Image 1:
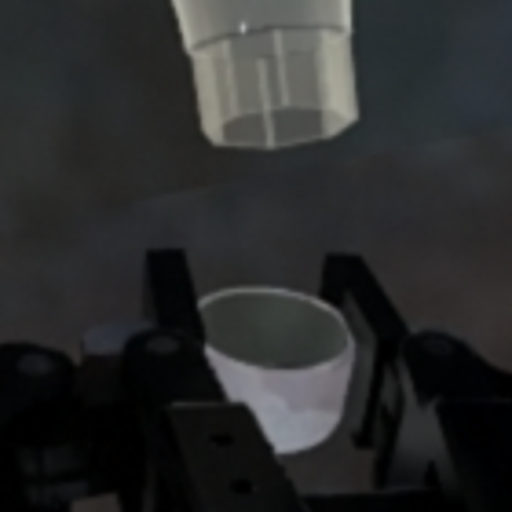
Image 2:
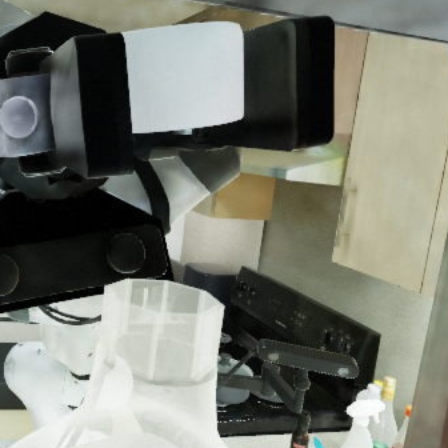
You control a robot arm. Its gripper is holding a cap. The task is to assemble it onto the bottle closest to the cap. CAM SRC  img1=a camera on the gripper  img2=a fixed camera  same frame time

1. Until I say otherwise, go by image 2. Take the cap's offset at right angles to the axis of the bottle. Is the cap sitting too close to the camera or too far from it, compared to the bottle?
Too close
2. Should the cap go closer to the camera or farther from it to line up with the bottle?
Farther
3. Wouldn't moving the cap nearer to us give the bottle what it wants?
No
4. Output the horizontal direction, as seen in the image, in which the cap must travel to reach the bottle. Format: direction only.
right
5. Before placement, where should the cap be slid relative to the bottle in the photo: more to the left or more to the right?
It should be slid more to the right.
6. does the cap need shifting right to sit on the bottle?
yes
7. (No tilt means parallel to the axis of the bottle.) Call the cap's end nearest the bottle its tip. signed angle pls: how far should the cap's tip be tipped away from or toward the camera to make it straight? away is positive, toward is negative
-8°
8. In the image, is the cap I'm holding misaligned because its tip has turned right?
Yes
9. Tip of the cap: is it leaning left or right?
Right.
